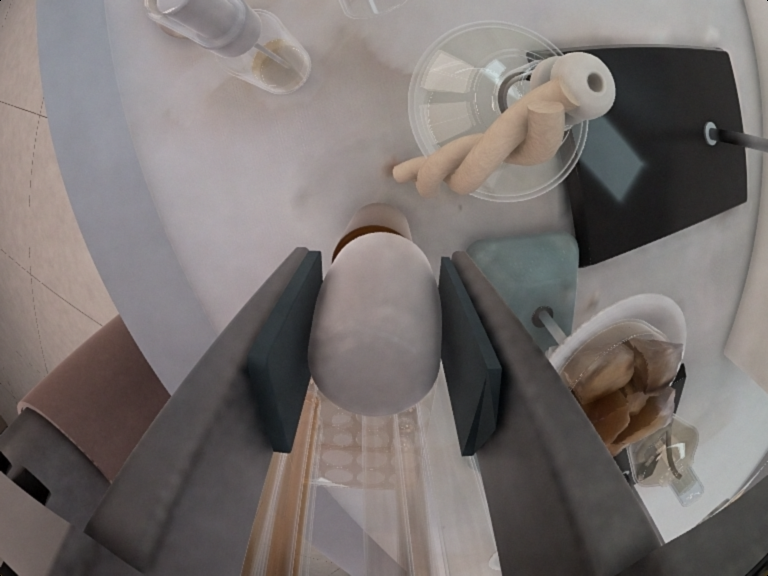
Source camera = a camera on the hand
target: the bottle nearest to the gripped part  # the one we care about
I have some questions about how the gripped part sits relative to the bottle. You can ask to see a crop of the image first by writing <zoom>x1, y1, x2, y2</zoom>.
<zoom>220, 90, 530, 400</zoom>
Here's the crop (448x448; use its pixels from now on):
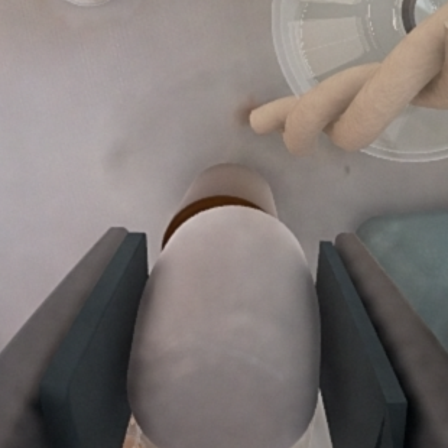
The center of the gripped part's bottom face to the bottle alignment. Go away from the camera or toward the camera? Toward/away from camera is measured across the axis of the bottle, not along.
away
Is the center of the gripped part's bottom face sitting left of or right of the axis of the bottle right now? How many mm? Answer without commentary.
right, 2.4 mm
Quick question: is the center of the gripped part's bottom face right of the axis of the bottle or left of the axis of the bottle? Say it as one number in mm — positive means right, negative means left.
+2.4
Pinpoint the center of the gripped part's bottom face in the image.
[233, 277]
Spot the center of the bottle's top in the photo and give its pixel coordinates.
[223, 260]
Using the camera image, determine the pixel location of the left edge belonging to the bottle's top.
[163, 257]
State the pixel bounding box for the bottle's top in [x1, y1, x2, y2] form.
[164, 201, 282, 314]
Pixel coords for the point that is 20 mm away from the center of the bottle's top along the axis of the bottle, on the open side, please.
[220, 293]
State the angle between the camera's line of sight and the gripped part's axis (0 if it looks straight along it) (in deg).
22°
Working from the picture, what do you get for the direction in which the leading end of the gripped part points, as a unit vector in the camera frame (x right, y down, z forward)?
[0.03, -0.39, 0.92]
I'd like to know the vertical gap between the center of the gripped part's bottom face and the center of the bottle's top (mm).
23.6 mm
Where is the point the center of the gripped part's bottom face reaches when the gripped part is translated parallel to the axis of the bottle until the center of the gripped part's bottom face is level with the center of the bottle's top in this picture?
[234, 240]
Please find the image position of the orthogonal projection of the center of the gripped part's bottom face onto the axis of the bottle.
[220, 300]
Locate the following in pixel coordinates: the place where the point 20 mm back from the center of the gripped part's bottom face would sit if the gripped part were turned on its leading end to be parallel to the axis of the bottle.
[232, 324]
